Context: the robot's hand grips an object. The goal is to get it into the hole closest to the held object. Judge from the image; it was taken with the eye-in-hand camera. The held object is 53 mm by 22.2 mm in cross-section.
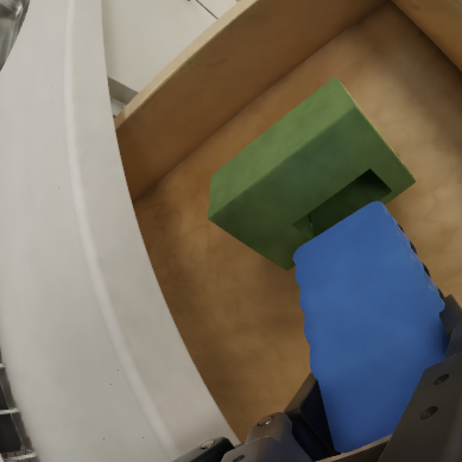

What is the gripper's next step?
Swing the object's rear end 9.6° away from the camera, pivoting on its leading end. Roll it 5.7° counterclockwise, as seen from its rear end. Shift the object 3.6 mm right. Then slide it straight in.

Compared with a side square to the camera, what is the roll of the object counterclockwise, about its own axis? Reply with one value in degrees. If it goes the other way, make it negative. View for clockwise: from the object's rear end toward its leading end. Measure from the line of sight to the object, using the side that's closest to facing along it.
16.6

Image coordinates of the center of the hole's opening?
[342, 208]

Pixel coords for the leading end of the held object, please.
[346, 237]

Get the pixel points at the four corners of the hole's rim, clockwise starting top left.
[291, 225], [371, 167], [392, 191], [317, 244]

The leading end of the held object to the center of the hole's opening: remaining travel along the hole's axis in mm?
21.1 mm

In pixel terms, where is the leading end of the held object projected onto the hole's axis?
[353, 235]

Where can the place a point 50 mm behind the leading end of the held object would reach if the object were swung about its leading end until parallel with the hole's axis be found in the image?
[378, 319]

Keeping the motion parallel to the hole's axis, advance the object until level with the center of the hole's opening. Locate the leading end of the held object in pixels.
[336, 210]

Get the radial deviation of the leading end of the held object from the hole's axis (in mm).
3.6 mm
